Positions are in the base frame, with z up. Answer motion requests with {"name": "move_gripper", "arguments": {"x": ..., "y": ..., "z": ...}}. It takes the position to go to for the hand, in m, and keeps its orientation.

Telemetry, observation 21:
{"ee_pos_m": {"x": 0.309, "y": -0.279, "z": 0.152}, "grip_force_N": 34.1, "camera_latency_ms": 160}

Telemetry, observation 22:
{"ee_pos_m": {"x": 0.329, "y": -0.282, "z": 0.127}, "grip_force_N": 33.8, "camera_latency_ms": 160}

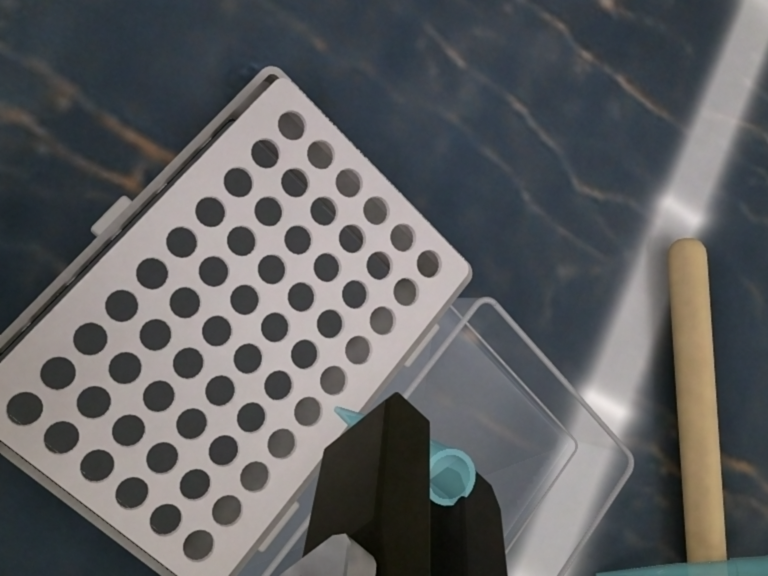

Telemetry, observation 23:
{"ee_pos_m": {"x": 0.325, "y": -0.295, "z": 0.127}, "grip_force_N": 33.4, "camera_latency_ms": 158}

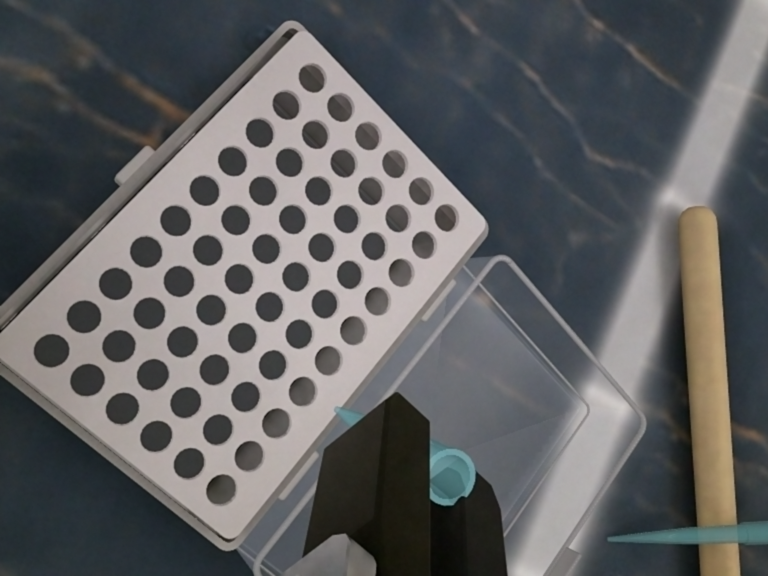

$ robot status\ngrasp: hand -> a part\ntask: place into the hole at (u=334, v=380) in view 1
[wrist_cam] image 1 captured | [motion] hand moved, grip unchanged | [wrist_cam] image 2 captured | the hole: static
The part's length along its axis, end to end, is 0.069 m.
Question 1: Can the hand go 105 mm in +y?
{"name": "move_gripper", "arguments": {"x": 0.325, "y": -0.190, "z": 0.127}}
